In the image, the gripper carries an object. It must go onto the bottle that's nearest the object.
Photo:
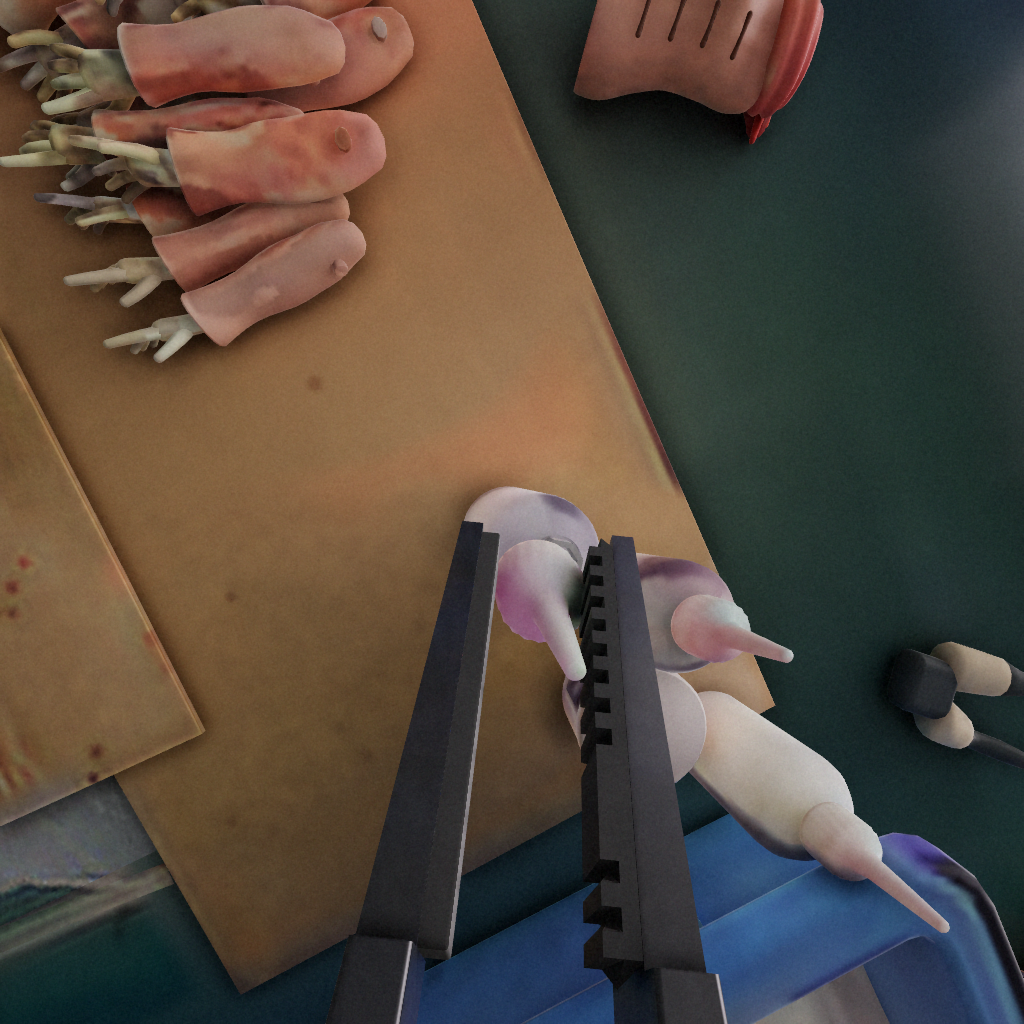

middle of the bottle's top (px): (558, 564)
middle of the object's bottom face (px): (534, 579)
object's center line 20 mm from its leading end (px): (552, 623)
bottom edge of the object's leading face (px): (533, 620)
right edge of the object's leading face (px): (577, 579)
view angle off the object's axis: 21°
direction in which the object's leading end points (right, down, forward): [-0.10, -0.21, 0.97]
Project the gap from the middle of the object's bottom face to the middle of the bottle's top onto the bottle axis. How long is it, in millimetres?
Hard to tell from nearly end-on: about 17 to 31 mm. A look from the side would settle it.
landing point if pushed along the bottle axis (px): (518, 558)
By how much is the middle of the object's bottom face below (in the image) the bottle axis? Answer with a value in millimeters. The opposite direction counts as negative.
-1.8
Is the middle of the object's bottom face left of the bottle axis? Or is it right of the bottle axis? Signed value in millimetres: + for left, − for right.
10.0
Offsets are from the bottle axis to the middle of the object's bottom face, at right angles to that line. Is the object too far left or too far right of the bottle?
left
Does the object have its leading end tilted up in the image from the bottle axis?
yes
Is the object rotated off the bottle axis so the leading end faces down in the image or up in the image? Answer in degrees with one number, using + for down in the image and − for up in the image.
-9
